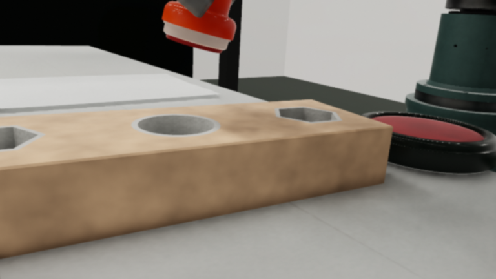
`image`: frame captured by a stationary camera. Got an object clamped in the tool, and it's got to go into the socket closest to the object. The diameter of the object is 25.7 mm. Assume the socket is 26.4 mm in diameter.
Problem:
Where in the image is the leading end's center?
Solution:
[194, 45]
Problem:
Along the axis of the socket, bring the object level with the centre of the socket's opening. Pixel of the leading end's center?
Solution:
[192, 117]
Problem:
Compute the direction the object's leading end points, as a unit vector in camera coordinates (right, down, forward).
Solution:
[-0.28, 0.93, 0.25]
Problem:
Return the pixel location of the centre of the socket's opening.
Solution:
[176, 124]
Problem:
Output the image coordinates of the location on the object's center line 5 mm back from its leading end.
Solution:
[197, 31]
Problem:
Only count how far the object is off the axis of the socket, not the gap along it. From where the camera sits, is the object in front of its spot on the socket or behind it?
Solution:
behind
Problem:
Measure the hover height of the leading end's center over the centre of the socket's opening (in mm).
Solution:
26.6 mm
